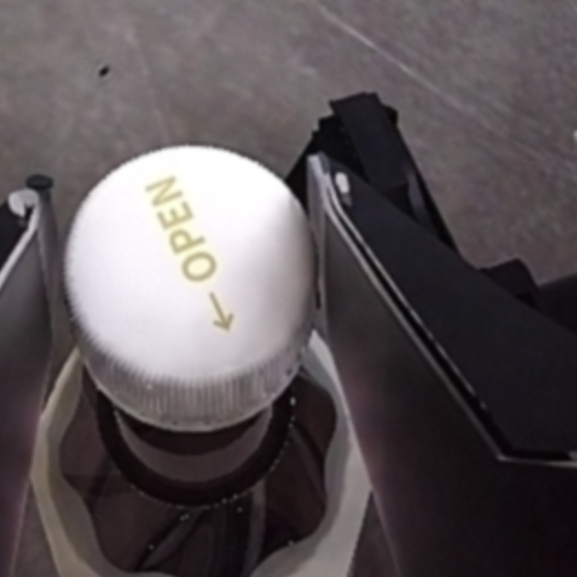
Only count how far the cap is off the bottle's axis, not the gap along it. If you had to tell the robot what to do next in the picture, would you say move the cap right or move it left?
I'd say move it left.
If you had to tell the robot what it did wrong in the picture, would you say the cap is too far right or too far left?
I'd say it's too far right.
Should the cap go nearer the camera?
No
